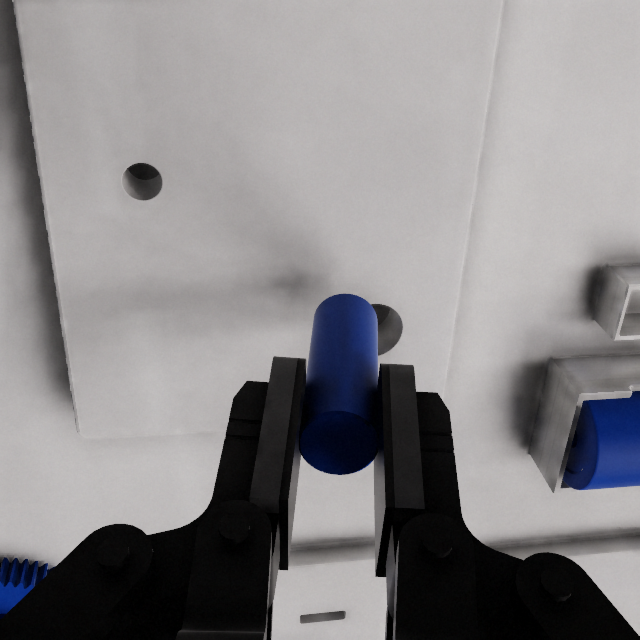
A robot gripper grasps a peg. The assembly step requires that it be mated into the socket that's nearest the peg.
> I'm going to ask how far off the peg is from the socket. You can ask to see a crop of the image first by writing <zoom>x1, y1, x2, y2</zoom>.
<zoom>210, 160, 550, 500</zoom>
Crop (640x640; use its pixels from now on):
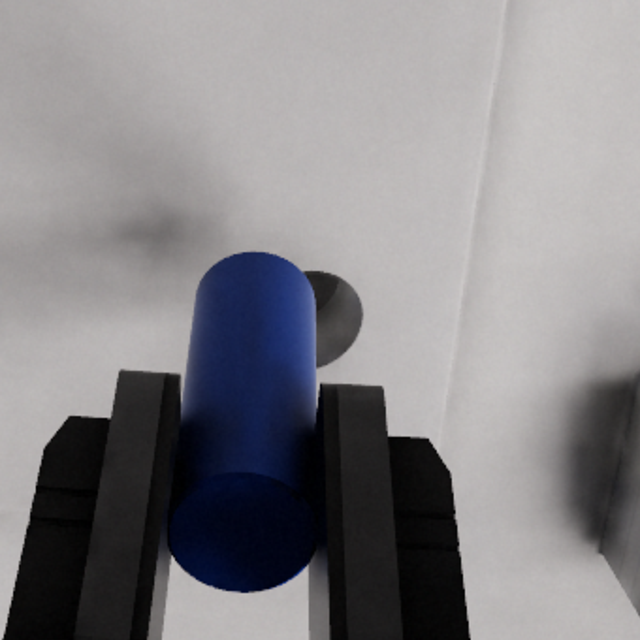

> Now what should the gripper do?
Swing the peg's back end 11° right and 5° farther from the camera, pivoting on its leading end. Shift the peg 6 mm right and 14 mm farther from the camera. Then guide it straight in.

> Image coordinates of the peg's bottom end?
[255, 302]

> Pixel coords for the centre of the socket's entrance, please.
[305, 322]

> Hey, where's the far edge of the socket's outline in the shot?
[322, 366]

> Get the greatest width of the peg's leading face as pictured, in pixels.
120

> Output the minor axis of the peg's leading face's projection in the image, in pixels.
103

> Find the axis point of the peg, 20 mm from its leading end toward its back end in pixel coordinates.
[250, 384]

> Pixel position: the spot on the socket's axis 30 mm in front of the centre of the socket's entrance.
[355, 442]

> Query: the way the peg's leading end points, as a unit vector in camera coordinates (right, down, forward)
[0.06, -0.50, 0.87]

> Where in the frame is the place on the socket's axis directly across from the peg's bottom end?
[323, 366]

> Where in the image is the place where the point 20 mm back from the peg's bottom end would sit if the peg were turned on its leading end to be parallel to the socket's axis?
[285, 385]

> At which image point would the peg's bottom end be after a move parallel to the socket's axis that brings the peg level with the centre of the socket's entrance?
[239, 260]
